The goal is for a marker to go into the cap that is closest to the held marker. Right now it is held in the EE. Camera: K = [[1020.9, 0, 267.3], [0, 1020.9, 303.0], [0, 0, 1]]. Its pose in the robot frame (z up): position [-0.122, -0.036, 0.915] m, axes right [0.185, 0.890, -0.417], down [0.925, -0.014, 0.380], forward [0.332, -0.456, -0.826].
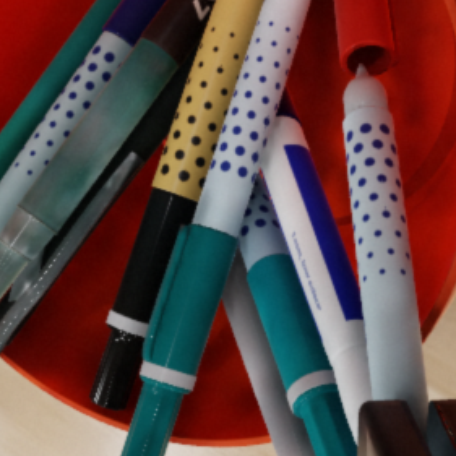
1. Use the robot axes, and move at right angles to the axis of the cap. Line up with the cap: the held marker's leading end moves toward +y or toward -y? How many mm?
+y, 1.5 mm

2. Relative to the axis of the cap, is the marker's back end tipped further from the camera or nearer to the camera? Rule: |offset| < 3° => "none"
none

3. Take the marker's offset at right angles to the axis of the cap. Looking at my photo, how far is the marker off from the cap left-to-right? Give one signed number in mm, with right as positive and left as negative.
-1.7 mm

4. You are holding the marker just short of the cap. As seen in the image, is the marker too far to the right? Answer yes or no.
No

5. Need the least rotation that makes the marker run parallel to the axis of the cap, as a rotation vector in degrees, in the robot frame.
[0, 0, 0]
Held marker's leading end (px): [361, 64]
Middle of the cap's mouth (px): [368, 60]
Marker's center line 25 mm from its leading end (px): [372, 162]
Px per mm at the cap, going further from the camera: 3.2
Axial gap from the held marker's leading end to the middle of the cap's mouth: 0.9 mm
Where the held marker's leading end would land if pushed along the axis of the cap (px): [360, 61]
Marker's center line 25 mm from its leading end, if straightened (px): [372, 163]
